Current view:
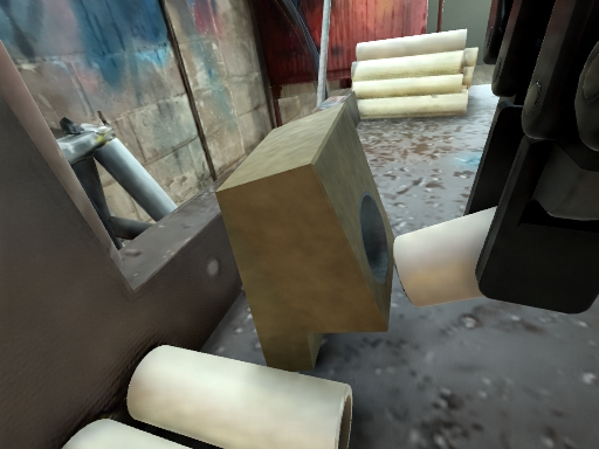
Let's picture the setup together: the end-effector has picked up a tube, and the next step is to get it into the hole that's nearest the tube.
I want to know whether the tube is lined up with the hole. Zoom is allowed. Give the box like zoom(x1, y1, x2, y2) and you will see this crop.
zoom(290, 140, 560, 410)
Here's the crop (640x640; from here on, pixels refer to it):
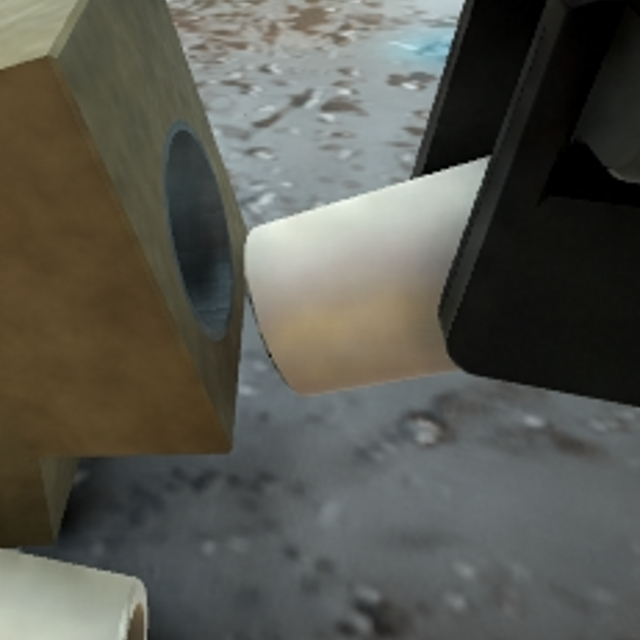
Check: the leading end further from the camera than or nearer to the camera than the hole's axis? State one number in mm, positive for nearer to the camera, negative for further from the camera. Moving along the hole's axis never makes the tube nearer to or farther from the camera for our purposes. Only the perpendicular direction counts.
-7.3
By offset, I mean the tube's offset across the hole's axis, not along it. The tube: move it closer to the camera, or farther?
Closer
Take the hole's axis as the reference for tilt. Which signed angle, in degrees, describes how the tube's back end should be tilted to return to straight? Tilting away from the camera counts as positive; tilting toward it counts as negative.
+5.8°
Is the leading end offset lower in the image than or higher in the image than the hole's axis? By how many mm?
11.5 mm lower
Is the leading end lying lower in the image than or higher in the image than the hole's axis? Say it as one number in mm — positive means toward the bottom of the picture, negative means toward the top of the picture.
11.5
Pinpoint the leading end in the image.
(279, 309)
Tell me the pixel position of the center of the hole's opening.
(202, 228)
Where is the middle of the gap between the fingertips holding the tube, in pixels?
(527, 290)
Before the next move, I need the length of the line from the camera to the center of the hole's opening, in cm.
9.8 cm
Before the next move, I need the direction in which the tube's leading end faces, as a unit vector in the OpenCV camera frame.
[-0.79, 0.31, 0.53]
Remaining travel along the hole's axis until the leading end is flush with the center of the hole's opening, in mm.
6.3 mm
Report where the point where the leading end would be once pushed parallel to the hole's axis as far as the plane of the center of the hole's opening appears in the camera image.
(230, 315)
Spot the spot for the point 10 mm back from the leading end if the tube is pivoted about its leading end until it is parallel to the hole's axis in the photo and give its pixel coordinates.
(363, 301)
